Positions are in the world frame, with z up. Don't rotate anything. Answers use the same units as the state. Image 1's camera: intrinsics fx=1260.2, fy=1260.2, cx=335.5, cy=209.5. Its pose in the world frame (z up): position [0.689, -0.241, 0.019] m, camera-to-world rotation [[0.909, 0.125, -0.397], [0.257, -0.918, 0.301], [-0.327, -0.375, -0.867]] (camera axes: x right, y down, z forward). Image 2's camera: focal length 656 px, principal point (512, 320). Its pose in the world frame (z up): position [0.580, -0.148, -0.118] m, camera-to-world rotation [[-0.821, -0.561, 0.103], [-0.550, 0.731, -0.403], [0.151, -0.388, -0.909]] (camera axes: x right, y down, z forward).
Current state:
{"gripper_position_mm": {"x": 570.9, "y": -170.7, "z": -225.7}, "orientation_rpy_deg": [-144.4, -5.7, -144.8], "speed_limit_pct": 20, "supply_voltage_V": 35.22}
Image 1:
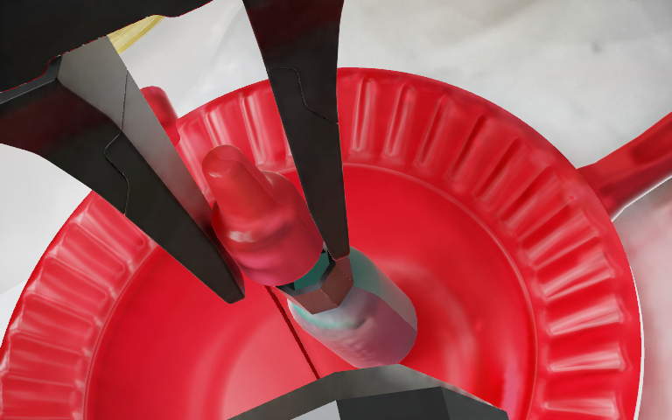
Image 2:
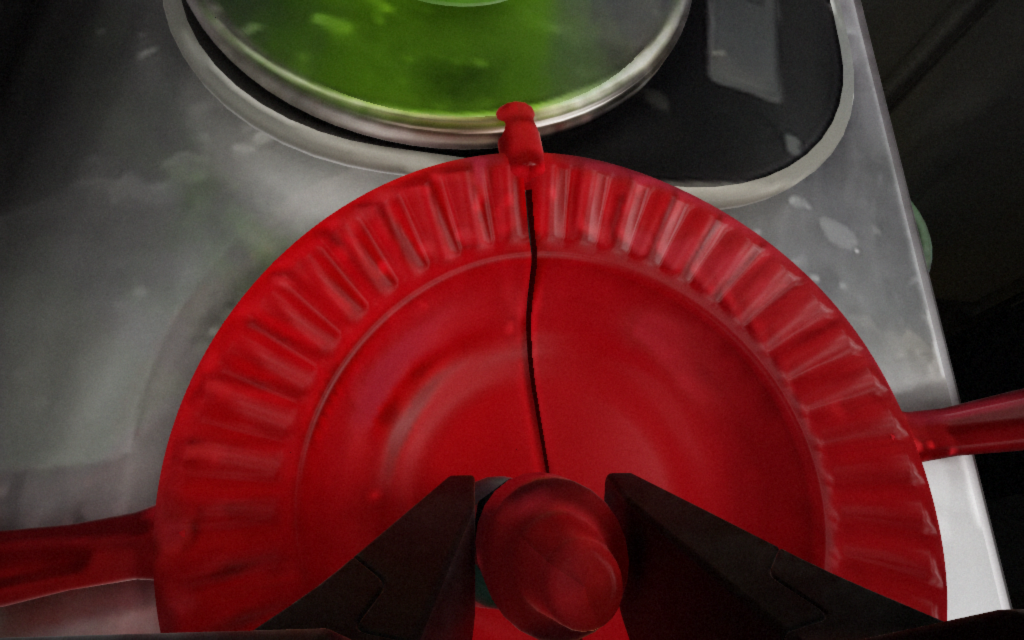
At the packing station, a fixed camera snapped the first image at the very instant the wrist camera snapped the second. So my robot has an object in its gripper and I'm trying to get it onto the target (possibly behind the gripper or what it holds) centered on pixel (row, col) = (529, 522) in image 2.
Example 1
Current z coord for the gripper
-225.7
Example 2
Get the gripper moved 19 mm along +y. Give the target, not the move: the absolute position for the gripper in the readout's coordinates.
{"x": 570.9, "y": -151.7, "z": -225.7}
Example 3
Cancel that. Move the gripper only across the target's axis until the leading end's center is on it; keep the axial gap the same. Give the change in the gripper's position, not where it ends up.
{"x": 3.1, "y": -0.9, "z": 0.0}
